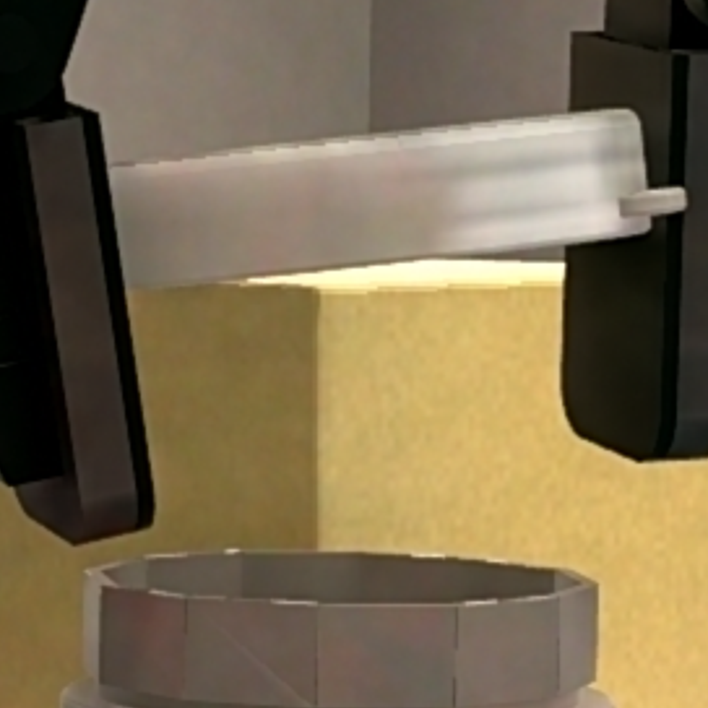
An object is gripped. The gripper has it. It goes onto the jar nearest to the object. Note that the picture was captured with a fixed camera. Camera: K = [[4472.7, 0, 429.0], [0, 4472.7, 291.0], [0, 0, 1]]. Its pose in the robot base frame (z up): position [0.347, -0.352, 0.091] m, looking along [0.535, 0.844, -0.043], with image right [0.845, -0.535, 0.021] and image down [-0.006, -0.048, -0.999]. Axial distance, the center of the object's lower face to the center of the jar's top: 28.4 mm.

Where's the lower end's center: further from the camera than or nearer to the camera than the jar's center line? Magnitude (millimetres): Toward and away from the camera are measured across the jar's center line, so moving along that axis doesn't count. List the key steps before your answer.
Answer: Lower end at (358, 261), jar at (338, 575)
Gap along the axis ≈ 28.4 mm
Pushed straight on, it lands at (352, 579)
Its miss has a component of 3.8 px nearer to the camera
Scale that way ≈ 1.2 px/mm
Offset = 3.8 / 1.2 = 3.2 mm
Final answer: Nearer, 3.2 mm
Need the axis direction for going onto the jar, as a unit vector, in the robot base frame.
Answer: [0.00, 0.00, -1.00]
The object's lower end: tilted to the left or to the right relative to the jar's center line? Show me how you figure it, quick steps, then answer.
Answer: Lower end at (358, 261)
10 mm back along its center line: (346, 150)
If it were straight, that would be at (360, 149)
The difference has a component of 14.2 px to the left
At about 11.25 px/mm, that's 14.2 / 11.25 = 1.3 mm
Its rear end leans asin(1.3 / 10) = 7° that way, so its lower end points to the right
Final answer: Right
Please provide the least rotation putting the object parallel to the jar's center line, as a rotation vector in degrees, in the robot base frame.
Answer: [5, 6, 0]
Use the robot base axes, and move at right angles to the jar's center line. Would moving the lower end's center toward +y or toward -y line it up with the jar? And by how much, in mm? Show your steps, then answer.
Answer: Move to the right ≈ -1.2 mm, along [0.85, -0.52, 0.00]
Move further from the camera ≈ 3.2 mm, along [0.52, 0.85, 0.00]
y: -1.2 × -0.52 + 3.2 × 0.85 = 3.3 mm
Final answer: +y, 3.3 mm
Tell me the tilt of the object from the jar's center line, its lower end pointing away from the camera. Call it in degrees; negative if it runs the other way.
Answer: -1
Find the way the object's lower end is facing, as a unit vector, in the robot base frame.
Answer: [0.10, -0.08, -0.99]
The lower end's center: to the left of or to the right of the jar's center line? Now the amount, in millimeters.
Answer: Right, 1.2 mm
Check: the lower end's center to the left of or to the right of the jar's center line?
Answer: Right
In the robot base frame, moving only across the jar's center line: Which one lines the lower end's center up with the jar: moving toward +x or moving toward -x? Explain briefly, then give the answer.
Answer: Move to the right ≈ -1.2 mm, along [0.85, -0.52, 0.00]
Move further from the camera ≈ 3.2 mm, along [0.52, 0.85, 0.00]
x: -1.2 × 0.85 + 3.2 × 0.52 = 0.6 mm
Final answer: +x
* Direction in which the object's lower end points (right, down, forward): [0.11, 0.99, 0.03]
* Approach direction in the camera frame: [-0.02, 1.00, 0.04]
